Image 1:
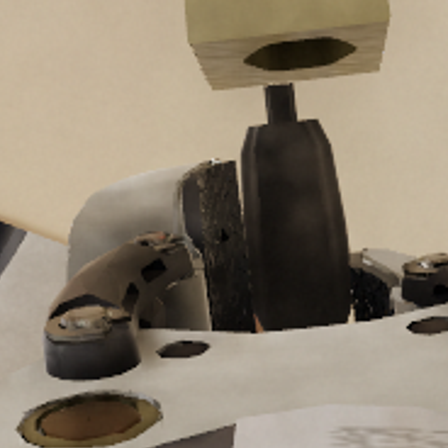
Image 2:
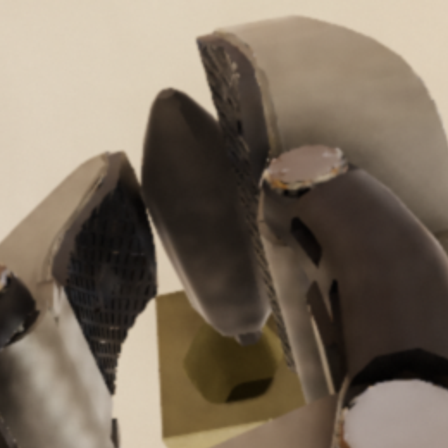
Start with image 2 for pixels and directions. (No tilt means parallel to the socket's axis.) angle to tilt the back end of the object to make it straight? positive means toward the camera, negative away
+11°
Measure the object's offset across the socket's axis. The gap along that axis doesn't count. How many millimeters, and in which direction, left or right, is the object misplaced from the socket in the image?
4.9 mm, right
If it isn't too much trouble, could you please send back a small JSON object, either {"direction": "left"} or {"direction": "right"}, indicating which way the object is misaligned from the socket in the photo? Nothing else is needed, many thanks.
{"direction": "right"}
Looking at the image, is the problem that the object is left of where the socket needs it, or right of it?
It's right of it.
